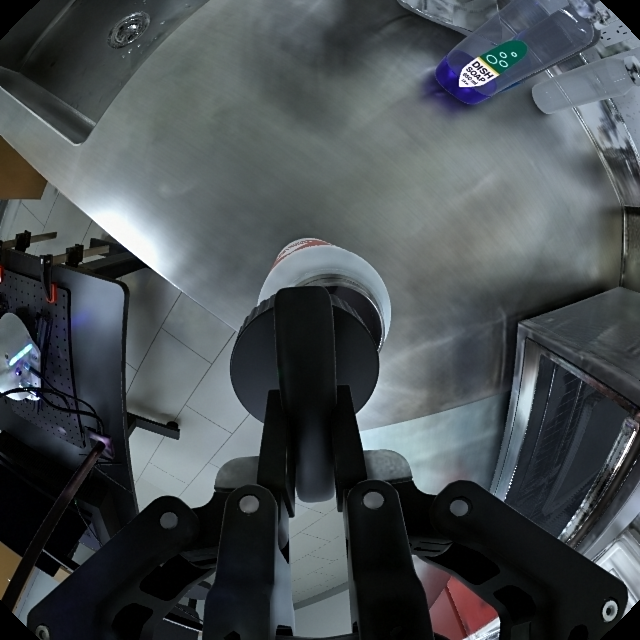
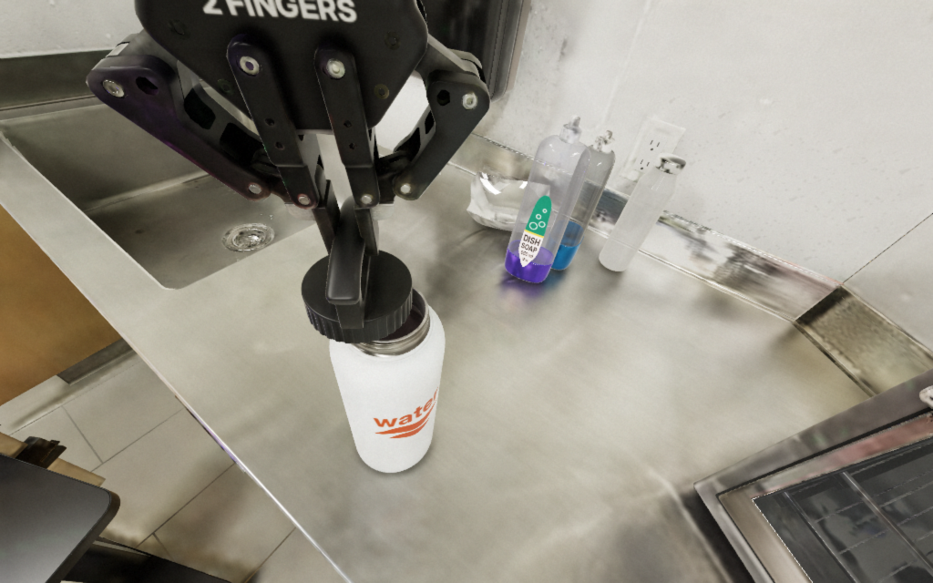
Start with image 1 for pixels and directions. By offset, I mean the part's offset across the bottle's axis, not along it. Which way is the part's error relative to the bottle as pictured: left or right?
Left
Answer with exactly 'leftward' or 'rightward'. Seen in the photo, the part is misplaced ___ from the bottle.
leftward
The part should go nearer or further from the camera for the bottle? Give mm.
Nearer, 2 mm.
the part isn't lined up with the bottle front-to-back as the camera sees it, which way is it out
back, away from the camera
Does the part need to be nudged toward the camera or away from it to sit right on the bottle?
Toward it
